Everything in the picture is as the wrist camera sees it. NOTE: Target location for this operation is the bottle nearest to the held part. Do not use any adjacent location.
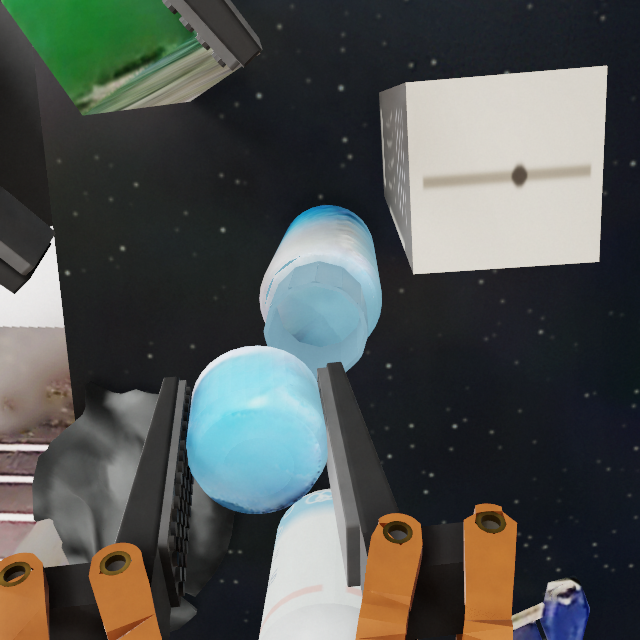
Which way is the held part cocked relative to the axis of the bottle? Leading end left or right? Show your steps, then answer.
Leading end at x=256, y=403
30 mm back along its center line: x=258, y=462
If it were straight, that would be at x=241, y=452
The difference has a component of 18.6 px right
At about 3.86 px/mm, that's 18.6 / 3.86 = 4.8 mm
Its rear end leans asin(4.8 / 30) = 9° that way, so its leading end points left
=> left
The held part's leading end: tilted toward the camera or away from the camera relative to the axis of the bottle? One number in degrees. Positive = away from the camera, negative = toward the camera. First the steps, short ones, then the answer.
If it were straight, the held part would be seen about 26° from end-on
It's seen about 30° from end-on
Its rear end leans 30 - 26 = 4° away from the camera, so its leading end points toward the camera
=> -4
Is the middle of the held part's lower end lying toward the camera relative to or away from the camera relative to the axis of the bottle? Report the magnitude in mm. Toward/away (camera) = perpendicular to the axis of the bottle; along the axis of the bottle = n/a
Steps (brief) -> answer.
Leading end at x=256, y=403, bottle at x=315, y=332
Gap along the axis ≈ 15.9 mm
Pushed straight on, it lands at x=263, y=383
Its miss has a component of 61.4 px away from the camera
Scale that way ≈ 2.94 px/mm
Offset = 61.4 / 2.94 = 20.9 mm
=> away, 20.9 mm
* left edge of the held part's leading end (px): x=192, y=394
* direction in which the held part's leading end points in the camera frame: [-0.10, -0.40, 0.91]
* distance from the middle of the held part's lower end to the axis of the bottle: 24.3 mm
